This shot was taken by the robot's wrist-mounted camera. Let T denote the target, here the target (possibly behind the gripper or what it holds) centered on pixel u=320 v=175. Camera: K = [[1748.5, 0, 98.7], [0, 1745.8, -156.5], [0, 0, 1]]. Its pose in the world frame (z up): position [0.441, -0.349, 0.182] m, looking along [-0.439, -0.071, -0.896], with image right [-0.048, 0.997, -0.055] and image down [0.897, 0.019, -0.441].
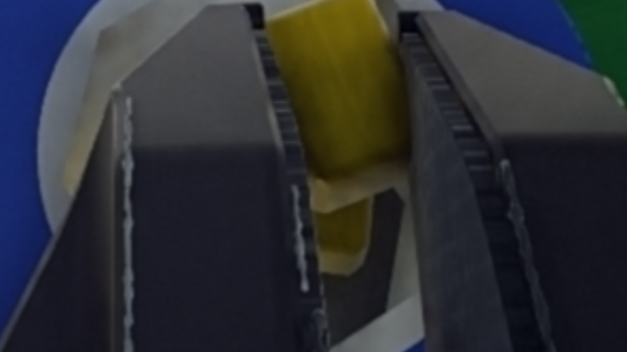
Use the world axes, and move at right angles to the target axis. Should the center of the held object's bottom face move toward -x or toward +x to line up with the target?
-x

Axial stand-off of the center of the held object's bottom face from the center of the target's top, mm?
20.4 mm

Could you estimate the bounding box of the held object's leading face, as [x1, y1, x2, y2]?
[240, 21, 428, 223]

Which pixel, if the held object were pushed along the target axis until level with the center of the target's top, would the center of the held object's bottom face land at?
[315, 202]

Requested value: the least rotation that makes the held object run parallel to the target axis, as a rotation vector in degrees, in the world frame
[0, 0, 0]

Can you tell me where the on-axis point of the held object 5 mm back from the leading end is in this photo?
[338, 94]

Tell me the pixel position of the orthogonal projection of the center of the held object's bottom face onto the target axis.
[339, 87]

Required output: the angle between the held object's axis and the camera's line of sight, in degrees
18

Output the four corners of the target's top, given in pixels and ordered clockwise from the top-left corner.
[274, 96], [382, 110], [369, 257], [257, 241]

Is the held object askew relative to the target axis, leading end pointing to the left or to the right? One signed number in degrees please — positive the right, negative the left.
0

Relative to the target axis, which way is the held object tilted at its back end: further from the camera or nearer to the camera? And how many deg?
0°

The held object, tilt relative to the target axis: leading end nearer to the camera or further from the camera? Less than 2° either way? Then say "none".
none

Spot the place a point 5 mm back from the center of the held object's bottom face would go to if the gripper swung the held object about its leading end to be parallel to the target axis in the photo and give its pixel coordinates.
[338, 95]

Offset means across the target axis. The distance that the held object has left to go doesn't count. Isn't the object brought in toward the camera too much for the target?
Yes

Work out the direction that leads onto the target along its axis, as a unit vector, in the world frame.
[0.00, 0.00, -1.00]

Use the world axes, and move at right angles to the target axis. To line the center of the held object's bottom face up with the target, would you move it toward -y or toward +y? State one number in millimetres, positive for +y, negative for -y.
0.4

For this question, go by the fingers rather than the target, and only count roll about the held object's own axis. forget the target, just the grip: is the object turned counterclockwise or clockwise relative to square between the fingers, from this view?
counterclockwise

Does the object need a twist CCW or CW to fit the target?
It needs a 29° twist CW.

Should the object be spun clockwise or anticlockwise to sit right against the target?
clockwise

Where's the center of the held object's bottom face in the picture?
[333, 119]
